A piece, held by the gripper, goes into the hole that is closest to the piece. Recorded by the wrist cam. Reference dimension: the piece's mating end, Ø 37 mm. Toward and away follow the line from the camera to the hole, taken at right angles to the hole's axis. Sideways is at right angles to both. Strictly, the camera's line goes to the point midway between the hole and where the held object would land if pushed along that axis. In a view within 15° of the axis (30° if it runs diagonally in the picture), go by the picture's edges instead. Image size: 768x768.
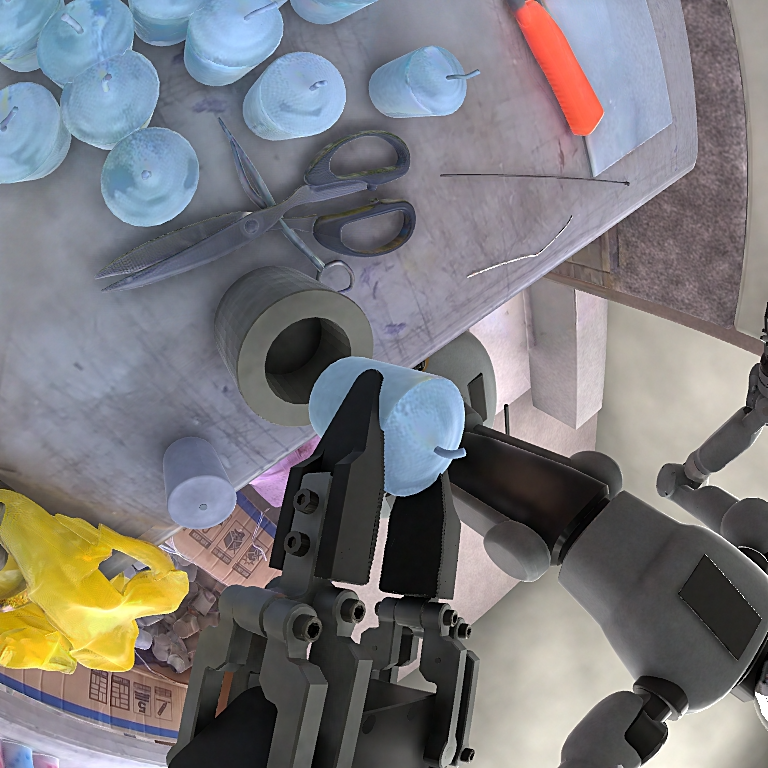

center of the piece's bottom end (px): (346, 400)
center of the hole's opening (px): (309, 362)
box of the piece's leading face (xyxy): [306, 355, 381, 442]
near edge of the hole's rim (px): (280, 332)
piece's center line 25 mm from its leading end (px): (390, 422)
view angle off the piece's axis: 40 degrees
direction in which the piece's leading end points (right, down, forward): [-0.64, -0.26, 0.72]
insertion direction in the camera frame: [-0.53, -0.43, 0.73]
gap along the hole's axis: 35 mm
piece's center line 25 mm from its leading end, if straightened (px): (382, 435)
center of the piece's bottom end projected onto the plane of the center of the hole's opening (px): (309, 363)
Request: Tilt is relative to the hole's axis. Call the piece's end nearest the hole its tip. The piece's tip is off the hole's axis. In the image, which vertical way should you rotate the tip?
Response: Up
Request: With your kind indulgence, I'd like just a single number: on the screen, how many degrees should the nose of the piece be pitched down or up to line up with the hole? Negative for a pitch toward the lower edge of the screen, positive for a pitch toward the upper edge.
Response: +11°
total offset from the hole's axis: 0 mm
